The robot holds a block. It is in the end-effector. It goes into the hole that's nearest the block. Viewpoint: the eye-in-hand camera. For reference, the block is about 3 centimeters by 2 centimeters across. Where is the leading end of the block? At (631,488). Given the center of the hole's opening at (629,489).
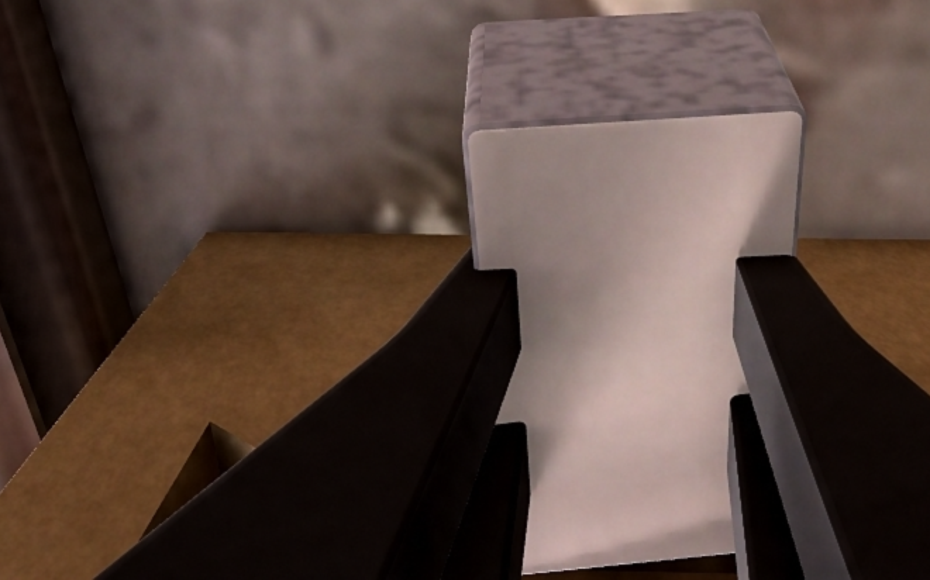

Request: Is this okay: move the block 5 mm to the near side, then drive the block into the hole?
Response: Not yet. That move goes the wrong way. Tilt the block's back end 6° to the far side, pivoting on its leading end. Roll it 8° clockwise, as seen from its back end. Move the block 5 mm to the far side. Then guide it straight in.

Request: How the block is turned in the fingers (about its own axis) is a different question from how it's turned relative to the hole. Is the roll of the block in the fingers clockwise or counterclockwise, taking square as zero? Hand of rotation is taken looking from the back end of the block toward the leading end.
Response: counterclockwise

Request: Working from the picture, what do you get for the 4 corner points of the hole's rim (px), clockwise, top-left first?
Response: (508,418), (758,422), (774,574), (476,567)

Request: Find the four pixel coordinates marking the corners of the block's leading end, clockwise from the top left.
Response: (505,432), (738,411), (773,551), (503,578)

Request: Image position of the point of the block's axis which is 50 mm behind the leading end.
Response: (627,132)

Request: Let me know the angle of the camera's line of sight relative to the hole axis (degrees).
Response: 45°

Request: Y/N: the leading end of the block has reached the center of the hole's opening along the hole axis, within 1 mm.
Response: no

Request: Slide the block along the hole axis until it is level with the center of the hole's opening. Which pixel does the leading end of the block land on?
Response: (631,523)

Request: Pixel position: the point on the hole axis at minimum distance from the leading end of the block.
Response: (628,454)

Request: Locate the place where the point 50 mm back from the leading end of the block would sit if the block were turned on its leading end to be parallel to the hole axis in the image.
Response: (624,108)

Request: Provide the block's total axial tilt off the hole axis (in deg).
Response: 6°
